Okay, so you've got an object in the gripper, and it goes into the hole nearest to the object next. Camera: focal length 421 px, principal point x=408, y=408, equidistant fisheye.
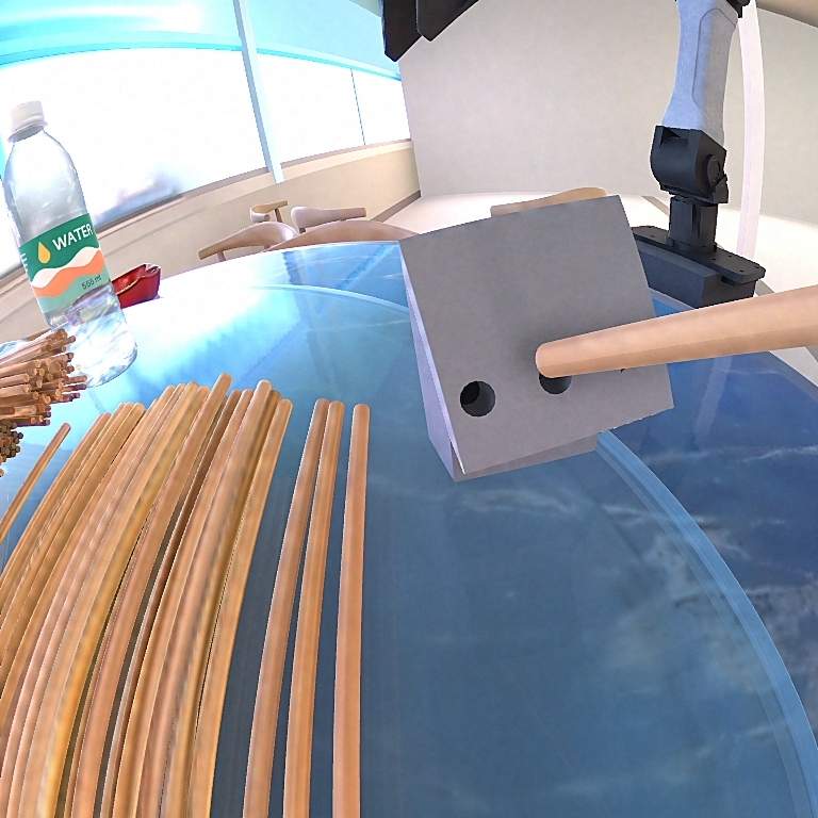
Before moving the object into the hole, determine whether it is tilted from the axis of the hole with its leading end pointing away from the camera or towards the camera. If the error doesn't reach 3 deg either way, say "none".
Towards
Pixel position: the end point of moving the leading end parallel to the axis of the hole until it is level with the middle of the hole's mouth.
x=535, y=360
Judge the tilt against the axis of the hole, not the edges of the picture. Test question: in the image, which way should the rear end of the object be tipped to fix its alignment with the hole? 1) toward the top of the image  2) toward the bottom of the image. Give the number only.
2
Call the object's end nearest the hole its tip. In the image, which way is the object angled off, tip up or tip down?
Tip down
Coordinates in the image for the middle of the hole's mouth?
x=555, y=376
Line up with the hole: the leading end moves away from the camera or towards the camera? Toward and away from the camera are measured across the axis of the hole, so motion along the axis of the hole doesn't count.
Away
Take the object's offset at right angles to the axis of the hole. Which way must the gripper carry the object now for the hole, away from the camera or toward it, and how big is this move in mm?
Away from the camera, 5 mm.
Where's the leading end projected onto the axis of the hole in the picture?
x=569, y=378
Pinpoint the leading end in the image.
x=547, y=360
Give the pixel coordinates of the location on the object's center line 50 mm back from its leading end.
x=787, y=319
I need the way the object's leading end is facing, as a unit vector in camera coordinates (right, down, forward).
[-0.34, 0.02, 0.94]
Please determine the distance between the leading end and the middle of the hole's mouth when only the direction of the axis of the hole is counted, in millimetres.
9 mm
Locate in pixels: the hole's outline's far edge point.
x=571, y=378
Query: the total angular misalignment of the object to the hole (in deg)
22.1 deg
